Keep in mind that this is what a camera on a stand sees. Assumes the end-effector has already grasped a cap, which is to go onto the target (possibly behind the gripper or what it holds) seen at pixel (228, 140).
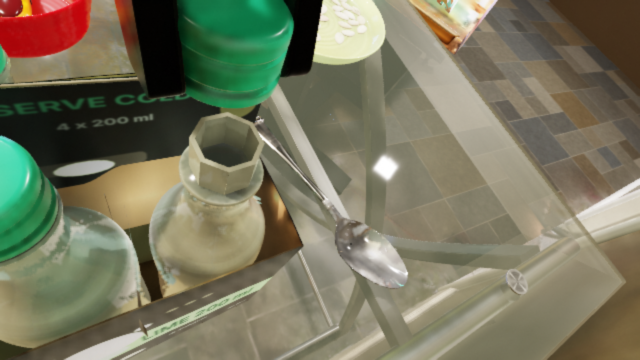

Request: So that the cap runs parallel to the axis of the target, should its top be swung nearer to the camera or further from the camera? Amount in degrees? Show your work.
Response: Lower end at (224, 68)
10 mm back along its center line: (228, 31)
If it were straight, that would be at (228, 32)
The difference has a component of 0.6 px further from the camera
At about 3.08 px/mm, that's 0.6 / 3.08 = 0.2 mm
Its top leans asin(0.2 / 10) = 1° that way, so its lower end points nearer to the camera
Answer: Nearer, 1°
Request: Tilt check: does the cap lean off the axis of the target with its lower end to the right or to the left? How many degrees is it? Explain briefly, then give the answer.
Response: Lower end at (224, 68)
10 mm back along its center line: (228, 31)
If it were straight, that would be at (228, 32)
The difference has a component of 1.0 px to the left
At about 5.08 px/mm, that's 1.0 / 5.08 = 0.2 mm
Its top leans asin(0.2 / 10) = 1° that way, so its lower end points to the right
Answer: Right, 1°
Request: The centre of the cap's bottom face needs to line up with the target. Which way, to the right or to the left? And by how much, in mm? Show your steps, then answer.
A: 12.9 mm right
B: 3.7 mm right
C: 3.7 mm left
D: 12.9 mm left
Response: Lower end at (224, 68), target at (228, 140)
Gap along the axis ≈ 20.9 mm
Pushed straight on, it lands at (216, 124)
Its miss has a component of 13.6 px to the left
Scale that way ≈ 3.71 px/mm
Offset = 13.6 / 3.71 = 3.7 mm
Answer: B
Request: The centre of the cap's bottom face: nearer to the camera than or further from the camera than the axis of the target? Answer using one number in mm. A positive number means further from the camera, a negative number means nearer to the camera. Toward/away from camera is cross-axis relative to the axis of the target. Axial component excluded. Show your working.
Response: Lower end at (224, 68), target at (228, 140)
Gap along the axis ≈ 20.9 mm
Pushed straight on, it lands at (216, 124)
Its miss has a component of 13.9 px further from the camera
Scale that way ≈ 2.82 px/mm
Offset = 13.9 / 2.82 = 4.9 mm
Answer: 4.9
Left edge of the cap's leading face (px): (165, 55)
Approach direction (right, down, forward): [-0.33, 0.49, 0.81]
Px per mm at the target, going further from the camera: 2.9
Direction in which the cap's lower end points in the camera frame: [-0.32, 0.51, 0.80]
